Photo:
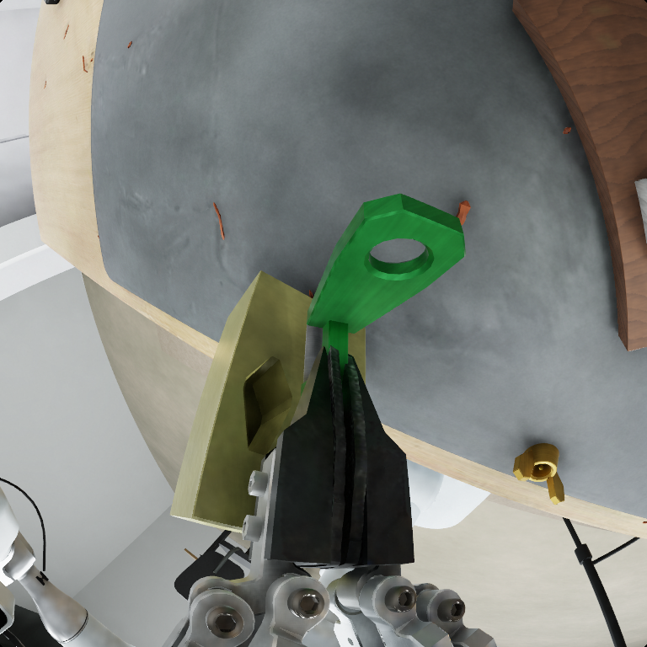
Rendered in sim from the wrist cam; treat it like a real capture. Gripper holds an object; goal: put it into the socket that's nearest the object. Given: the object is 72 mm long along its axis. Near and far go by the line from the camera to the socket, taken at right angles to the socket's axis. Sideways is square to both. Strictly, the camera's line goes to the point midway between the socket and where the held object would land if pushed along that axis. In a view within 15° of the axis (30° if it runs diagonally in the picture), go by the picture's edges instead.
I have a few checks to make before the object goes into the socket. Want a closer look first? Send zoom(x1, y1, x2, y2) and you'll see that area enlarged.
zoom(120, 140, 500, 520)
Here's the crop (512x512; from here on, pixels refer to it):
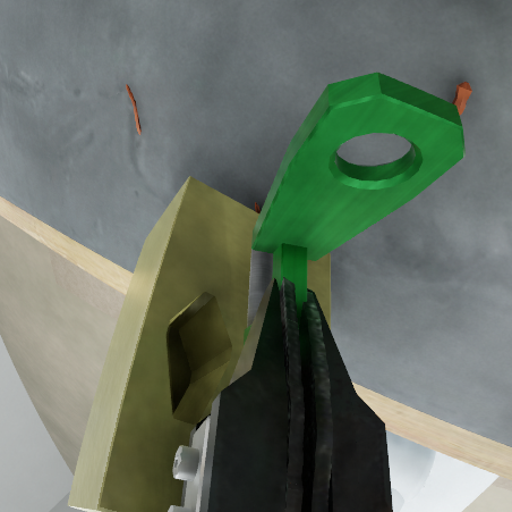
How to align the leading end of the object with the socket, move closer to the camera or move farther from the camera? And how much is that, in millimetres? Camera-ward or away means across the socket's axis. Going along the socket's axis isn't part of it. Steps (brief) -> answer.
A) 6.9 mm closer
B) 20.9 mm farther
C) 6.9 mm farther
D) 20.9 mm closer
Leading end at [257, 287], socket at [198, 353]
Gap along the axis ≈ 10.6 mm
Pushed straight in, it lands at [237, 303]
Its miss has a component of 61.3 px farther from the camera
Scale that way ≈ 2.93 px/mm
Offset = 61.3 / 2.93 = 20.9 mm
So: D
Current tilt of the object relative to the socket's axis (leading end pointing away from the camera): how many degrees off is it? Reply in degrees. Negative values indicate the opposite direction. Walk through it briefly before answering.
If it were straight, the object would be seen about 45° from end-on
It's seen about 25° from end-on
Its rear end leans 45 - 25 = 20° closer to the camera, so its leading end points farther from the camera
So: 20
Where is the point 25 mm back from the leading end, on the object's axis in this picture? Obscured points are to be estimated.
[292, 252]
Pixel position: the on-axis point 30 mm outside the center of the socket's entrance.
[263, 305]
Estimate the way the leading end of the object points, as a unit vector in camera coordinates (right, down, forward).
[-0.34, 0.38, 0.86]
